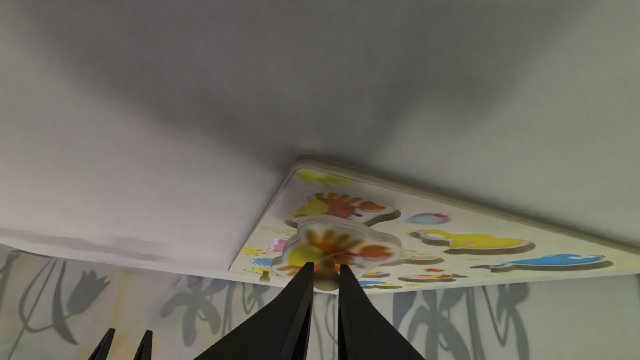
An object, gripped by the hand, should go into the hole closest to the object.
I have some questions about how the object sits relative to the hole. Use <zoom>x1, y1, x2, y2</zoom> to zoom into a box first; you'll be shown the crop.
<zoom>230, 90, 460, 320</zoom>
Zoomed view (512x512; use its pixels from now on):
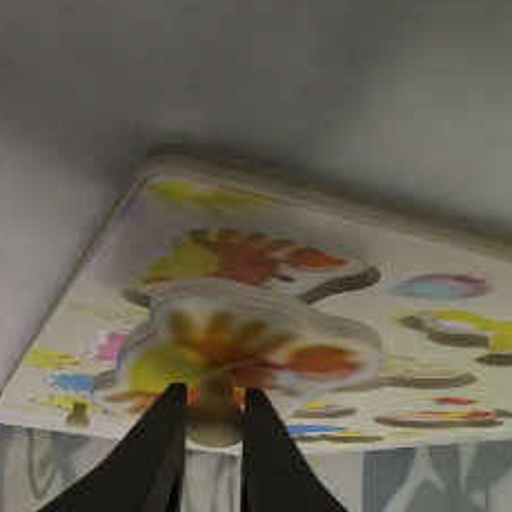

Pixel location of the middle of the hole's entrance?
(240, 288)

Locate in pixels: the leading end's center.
(225, 366)

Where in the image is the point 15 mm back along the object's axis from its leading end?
(220, 443)

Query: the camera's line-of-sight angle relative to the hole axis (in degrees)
71°

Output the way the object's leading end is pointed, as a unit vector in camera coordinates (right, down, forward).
[0.09, -0.76, 0.64]

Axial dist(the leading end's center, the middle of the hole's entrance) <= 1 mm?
No

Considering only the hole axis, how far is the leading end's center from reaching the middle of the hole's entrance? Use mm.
20 mm

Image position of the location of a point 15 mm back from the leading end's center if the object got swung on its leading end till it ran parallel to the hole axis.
(219, 447)

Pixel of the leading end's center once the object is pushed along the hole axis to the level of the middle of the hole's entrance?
(232, 271)

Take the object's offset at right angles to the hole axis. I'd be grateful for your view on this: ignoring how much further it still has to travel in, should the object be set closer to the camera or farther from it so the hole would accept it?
farther

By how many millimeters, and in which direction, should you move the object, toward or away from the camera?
10 mm away from the camera

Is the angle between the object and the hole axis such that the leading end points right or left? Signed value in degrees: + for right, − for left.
0

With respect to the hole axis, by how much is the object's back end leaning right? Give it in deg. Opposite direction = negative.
0

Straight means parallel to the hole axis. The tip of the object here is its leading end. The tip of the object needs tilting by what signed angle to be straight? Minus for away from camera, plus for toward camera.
+13°

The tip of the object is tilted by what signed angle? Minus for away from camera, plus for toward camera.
-13°

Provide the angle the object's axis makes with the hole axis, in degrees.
13°
